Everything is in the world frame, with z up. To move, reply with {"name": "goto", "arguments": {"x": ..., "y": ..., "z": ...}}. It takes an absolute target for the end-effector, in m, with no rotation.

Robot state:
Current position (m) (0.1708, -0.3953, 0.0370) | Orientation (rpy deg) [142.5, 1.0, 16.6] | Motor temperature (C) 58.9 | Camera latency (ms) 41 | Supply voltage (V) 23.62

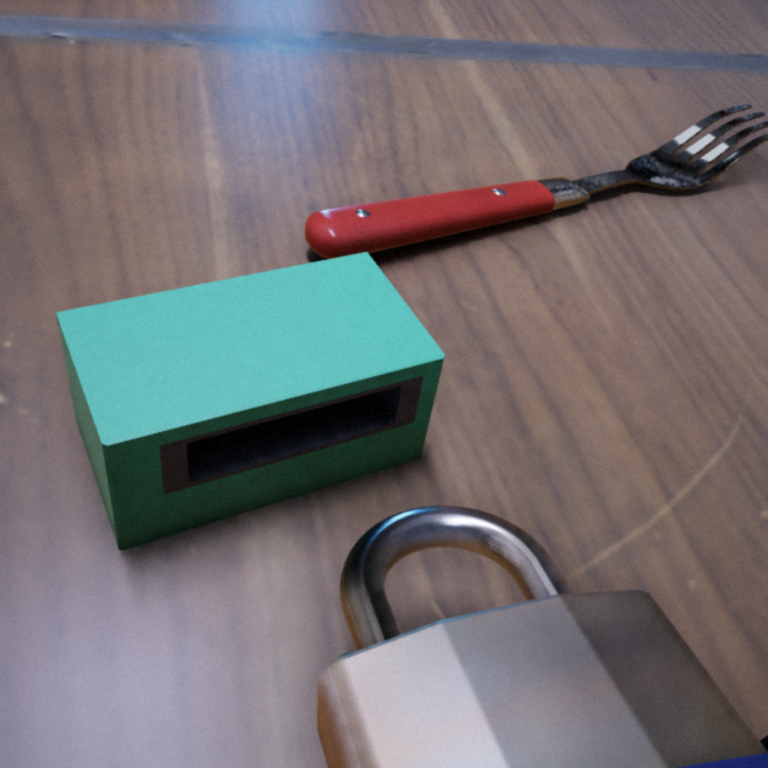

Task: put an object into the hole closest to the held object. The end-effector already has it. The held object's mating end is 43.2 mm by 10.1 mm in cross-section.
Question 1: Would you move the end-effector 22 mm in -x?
{"name": "goto", "arguments": {"x": 0.1488, "y": -0.3953, "z": 0.0370}}
